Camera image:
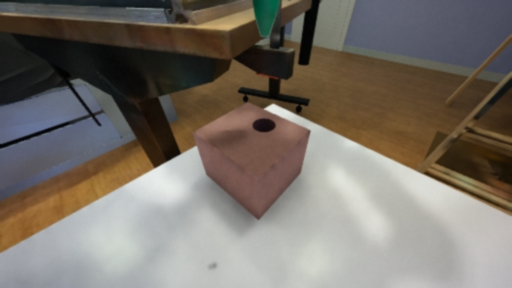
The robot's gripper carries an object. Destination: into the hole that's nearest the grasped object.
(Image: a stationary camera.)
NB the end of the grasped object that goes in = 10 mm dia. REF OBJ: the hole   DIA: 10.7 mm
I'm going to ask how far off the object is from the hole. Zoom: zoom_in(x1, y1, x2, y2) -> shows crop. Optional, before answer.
zoom_in(180, 0, 380, 200)
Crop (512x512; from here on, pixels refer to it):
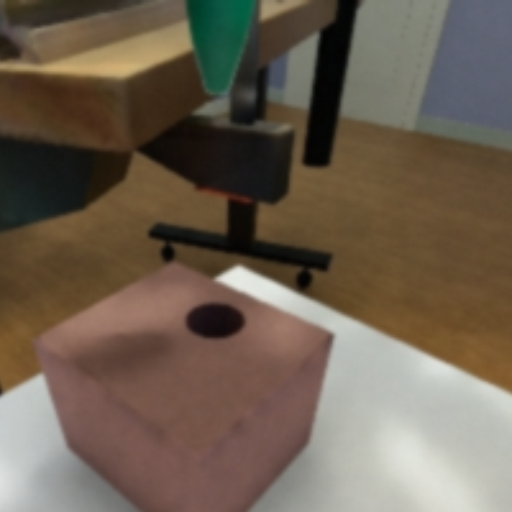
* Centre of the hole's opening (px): (215, 320)
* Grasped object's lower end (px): (217, 93)
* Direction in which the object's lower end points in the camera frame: [0.00, 0.81, 0.58]
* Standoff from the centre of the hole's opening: 34.8 mm
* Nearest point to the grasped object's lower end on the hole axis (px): (218, 100)
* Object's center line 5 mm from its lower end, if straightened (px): (217, 48)
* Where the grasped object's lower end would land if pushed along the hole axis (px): (214, 307)
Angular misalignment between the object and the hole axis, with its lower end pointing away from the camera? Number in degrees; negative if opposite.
-7
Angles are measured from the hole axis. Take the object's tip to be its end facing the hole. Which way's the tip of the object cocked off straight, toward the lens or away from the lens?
Toward
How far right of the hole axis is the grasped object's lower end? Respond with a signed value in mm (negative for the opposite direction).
-0.1
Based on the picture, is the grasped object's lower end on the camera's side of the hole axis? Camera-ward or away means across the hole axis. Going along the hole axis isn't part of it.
No
